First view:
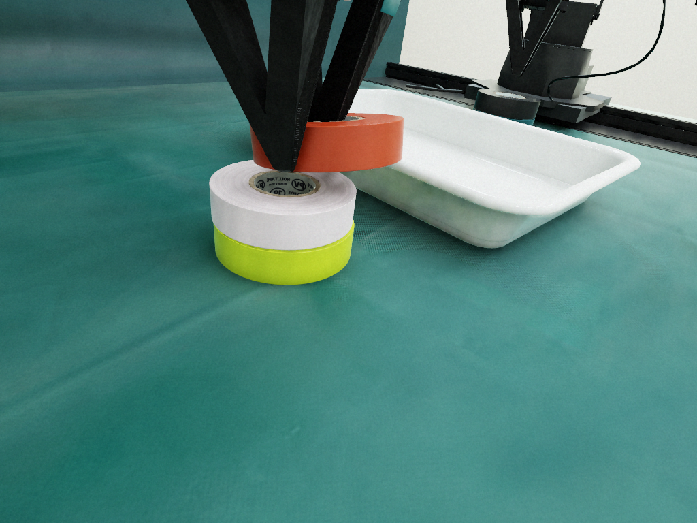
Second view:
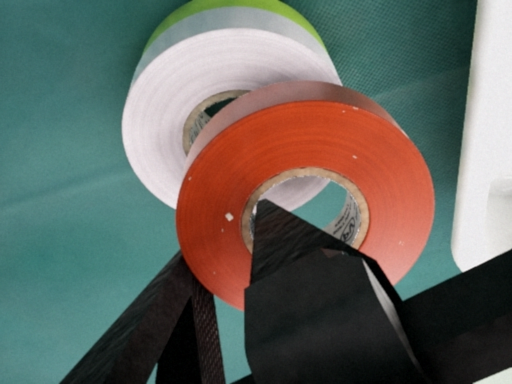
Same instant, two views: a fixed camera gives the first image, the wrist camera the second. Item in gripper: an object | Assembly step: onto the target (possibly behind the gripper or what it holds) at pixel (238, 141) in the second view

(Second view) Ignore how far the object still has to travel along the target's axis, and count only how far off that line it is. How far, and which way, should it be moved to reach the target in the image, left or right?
16.9 mm left

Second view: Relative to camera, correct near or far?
Near

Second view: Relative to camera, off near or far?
Far

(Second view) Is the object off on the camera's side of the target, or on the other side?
the other side

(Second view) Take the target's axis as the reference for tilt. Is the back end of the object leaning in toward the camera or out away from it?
toward
